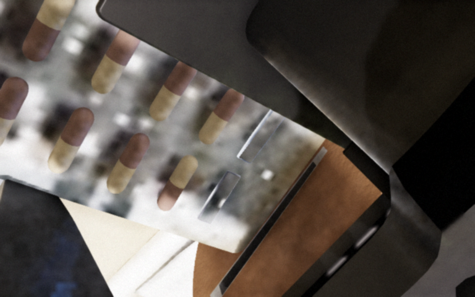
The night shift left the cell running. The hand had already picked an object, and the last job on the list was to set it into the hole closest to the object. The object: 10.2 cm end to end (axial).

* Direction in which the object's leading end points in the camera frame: [0.77, 0.38, 0.51]

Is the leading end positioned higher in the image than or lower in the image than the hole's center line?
Higher
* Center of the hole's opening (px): [265, 231]
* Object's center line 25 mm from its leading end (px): [231, 164]
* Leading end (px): [286, 190]
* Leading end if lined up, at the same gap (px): [261, 229]
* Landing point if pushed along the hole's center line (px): [291, 192]
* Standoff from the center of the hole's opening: 2.2 mm

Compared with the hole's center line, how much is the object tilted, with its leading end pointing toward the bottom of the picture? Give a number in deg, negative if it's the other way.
-1

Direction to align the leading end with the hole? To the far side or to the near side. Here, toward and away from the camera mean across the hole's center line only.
Far side

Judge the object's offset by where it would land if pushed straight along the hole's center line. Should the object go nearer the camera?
No

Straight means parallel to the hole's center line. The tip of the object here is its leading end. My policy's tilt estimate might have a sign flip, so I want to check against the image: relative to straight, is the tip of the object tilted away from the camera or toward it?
The tip is tilted away from the camera.

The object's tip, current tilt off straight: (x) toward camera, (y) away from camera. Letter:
y
